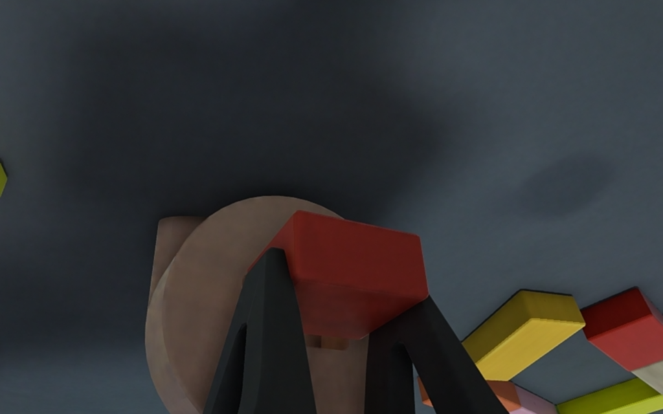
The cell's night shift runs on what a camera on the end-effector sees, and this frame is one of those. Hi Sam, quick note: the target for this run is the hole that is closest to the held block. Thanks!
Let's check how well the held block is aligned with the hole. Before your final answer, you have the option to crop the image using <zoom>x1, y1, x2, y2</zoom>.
<zoom>140, 130, 410, 400</zoom>
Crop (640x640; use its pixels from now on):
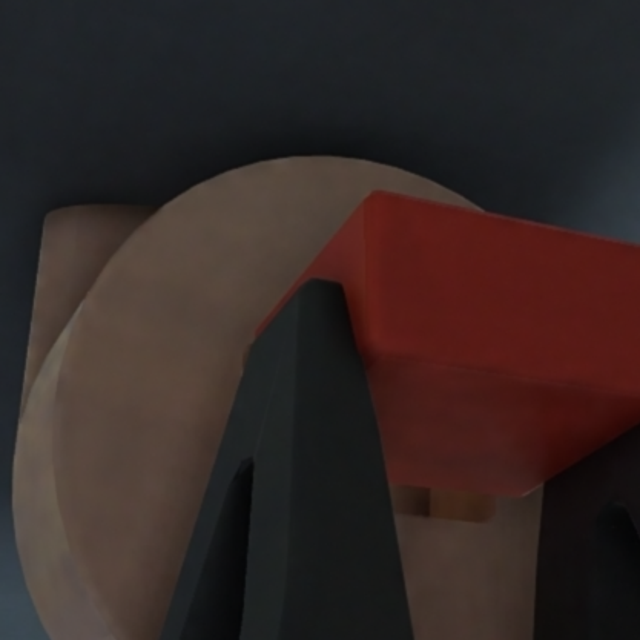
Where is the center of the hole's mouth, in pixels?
(372, 434)
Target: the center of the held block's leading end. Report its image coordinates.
(389, 416)
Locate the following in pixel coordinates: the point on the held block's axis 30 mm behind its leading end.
(533, 292)
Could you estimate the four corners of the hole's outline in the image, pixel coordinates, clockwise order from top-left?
(244, 340), (494, 382), (495, 525), (231, 493)
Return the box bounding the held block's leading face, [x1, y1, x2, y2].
[246, 327, 523, 502]
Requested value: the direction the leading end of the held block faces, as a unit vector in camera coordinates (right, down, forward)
[-0.45, 0.49, 0.75]
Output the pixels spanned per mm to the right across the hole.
7.9
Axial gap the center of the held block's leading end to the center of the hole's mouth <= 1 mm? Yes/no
no
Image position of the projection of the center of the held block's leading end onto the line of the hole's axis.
(439, 392)
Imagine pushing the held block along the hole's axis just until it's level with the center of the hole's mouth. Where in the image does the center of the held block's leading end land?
(325, 457)
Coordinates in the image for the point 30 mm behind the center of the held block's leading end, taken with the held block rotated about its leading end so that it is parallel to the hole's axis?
(536, 322)
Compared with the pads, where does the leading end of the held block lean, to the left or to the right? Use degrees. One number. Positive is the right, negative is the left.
1
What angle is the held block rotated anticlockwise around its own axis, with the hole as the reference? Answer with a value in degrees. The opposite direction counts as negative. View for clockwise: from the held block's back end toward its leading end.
1
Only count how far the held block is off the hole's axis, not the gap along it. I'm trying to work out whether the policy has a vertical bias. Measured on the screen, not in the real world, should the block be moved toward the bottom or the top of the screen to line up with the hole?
Top
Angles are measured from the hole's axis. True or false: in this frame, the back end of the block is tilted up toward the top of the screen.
True
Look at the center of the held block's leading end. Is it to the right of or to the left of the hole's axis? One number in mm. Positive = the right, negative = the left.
-5.7
